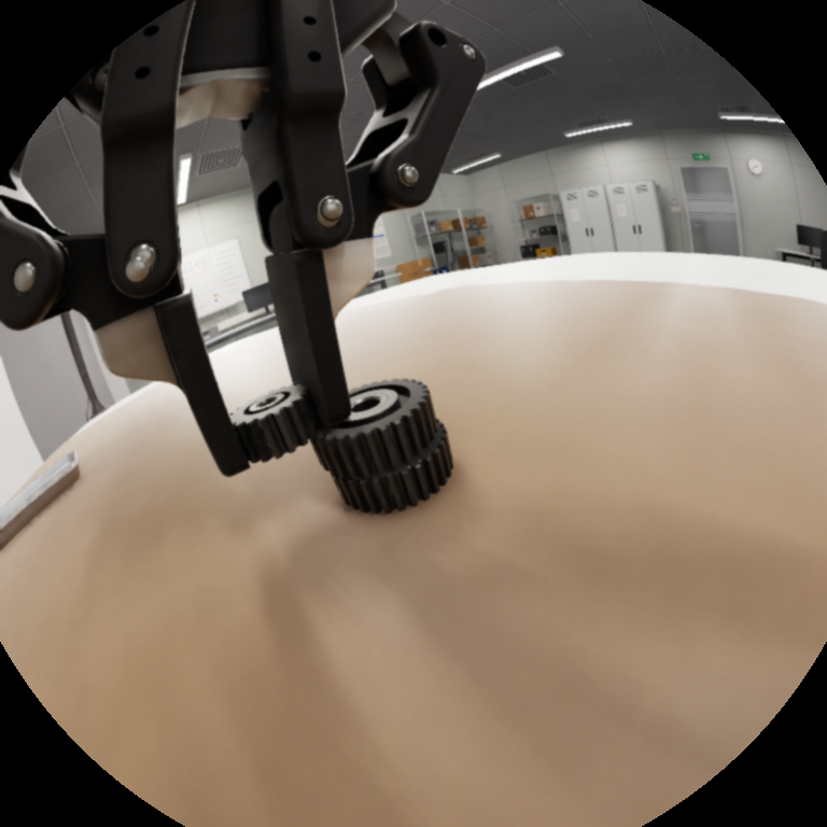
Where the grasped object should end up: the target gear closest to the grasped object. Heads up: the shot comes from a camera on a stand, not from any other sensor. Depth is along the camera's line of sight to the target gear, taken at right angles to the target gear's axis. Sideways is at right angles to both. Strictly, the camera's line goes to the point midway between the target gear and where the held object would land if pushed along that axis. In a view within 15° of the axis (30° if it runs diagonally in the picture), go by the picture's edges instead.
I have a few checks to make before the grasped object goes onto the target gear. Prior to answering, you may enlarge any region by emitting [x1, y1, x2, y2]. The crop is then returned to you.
[100, 180, 540, 620]
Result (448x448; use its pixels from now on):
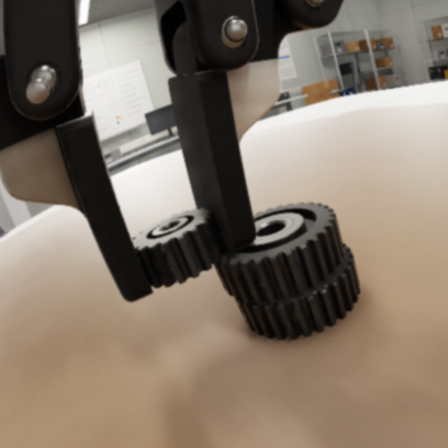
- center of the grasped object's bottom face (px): (185, 262)
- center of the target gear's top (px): (270, 227)
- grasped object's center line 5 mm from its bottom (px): (177, 244)
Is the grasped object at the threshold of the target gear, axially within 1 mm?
yes
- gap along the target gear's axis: 0 mm
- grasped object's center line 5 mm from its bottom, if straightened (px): (176, 244)
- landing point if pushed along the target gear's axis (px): (185, 263)
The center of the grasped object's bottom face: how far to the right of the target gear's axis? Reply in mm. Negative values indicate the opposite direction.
-23
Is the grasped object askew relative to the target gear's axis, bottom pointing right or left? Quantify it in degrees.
left, 1 deg
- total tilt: 2 deg
